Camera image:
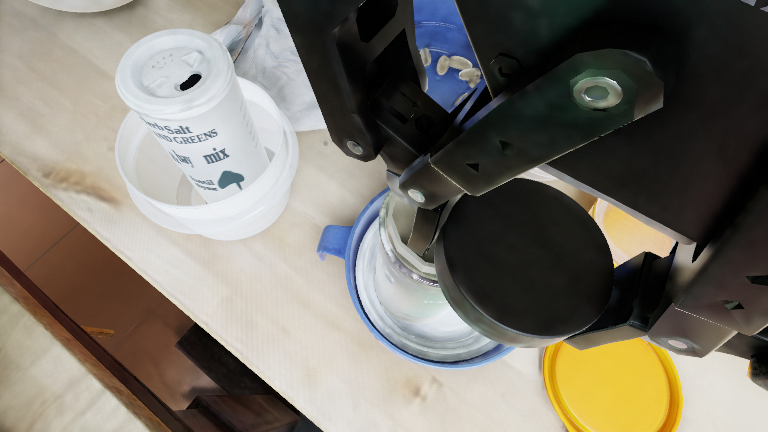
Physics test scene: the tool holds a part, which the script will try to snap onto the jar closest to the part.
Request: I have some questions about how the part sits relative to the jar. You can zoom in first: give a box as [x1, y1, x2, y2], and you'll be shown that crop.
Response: [340, 12, 760, 432]
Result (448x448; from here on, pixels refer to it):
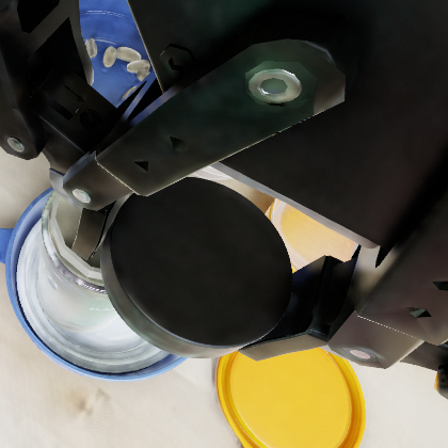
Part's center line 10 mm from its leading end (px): [198, 256]
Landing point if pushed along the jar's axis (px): [171, 281]
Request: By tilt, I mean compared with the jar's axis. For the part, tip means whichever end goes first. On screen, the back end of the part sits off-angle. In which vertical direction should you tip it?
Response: Down
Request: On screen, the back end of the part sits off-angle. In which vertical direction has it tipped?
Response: Up
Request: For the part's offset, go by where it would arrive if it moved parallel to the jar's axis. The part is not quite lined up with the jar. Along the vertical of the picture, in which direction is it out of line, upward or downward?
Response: Downward
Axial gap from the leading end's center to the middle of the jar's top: 12 mm
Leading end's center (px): [184, 270]
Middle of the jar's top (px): [116, 214]
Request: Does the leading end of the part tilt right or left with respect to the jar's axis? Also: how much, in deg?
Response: Left, 2.8°
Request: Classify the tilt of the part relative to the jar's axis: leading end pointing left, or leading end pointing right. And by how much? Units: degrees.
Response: Left, 2.8°
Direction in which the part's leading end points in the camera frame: [-0.09, 0.47, 0.88]
